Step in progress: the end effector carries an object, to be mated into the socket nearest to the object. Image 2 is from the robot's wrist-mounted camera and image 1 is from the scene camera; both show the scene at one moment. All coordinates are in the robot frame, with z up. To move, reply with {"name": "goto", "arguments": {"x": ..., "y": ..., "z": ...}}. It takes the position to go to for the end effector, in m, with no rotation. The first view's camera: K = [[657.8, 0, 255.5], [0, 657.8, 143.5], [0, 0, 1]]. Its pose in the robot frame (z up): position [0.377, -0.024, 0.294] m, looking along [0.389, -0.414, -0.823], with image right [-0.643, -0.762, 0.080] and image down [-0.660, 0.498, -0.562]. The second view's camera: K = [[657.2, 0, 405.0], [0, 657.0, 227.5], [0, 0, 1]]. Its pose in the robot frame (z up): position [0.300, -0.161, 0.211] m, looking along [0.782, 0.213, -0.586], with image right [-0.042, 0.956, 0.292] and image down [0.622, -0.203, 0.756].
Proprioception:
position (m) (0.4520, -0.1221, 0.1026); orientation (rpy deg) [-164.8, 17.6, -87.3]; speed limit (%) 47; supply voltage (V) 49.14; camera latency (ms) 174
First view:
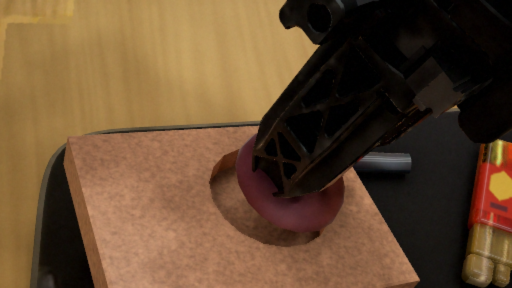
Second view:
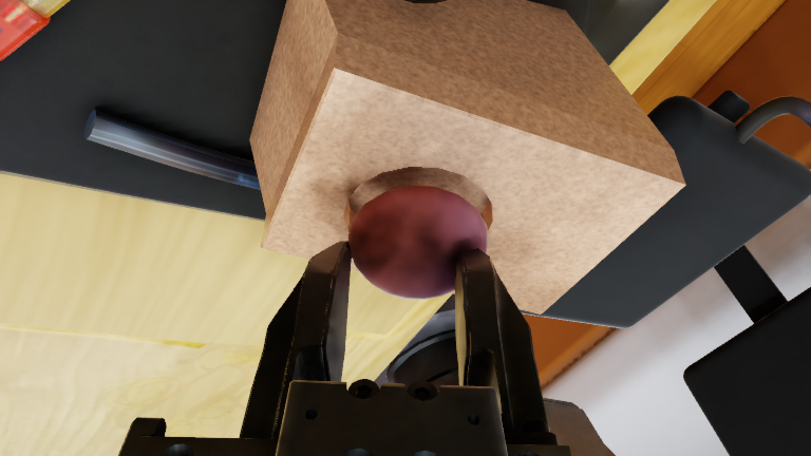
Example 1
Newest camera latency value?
174 ms
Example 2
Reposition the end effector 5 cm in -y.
{"name": "goto", "arguments": {"x": 0.4520, "y": -0.1721, "z": 0.1026}}
